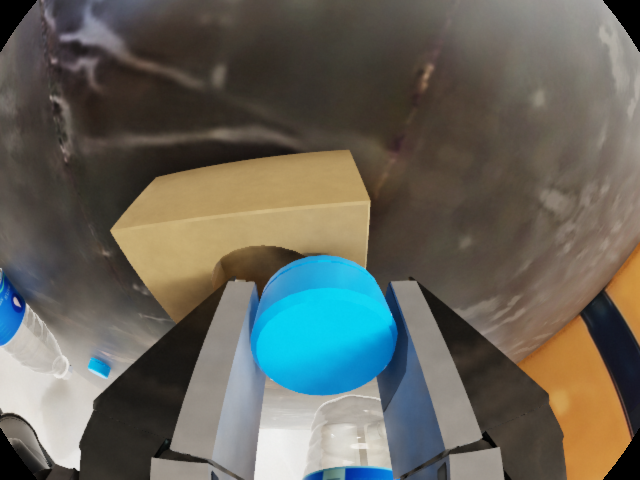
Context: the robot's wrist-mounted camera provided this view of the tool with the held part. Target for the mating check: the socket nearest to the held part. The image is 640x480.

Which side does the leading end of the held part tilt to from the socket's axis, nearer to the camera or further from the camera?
Further
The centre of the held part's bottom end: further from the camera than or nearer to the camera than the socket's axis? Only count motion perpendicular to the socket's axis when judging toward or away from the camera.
Nearer
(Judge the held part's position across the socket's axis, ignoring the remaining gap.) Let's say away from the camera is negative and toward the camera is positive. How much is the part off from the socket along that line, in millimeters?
+1.5 mm
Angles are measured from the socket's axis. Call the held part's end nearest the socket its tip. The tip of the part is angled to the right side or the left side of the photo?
It is angled to the right side.
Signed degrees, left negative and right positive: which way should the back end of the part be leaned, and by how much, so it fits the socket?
+1.9°
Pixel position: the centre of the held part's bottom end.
(321, 311)
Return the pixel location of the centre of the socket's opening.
(269, 290)
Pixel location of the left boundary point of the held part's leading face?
(260, 307)
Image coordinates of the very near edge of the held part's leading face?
(327, 254)
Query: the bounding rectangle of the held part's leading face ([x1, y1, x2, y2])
[260, 254, 381, 353]
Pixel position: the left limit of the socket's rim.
(212, 286)
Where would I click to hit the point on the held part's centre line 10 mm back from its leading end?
(324, 338)
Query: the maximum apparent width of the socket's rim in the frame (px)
118
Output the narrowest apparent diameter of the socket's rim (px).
74
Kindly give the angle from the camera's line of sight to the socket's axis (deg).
51.9
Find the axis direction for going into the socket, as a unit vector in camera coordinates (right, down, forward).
[-0.05, -0.64, 0.76]
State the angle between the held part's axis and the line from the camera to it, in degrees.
35.5
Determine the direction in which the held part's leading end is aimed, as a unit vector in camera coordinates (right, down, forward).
[-0.04, -0.33, 0.94]
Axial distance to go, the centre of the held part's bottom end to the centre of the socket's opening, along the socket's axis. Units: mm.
7.2 mm
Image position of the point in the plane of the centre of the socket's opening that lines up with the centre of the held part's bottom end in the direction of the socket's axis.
(320, 288)
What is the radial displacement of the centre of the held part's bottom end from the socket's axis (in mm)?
13.4
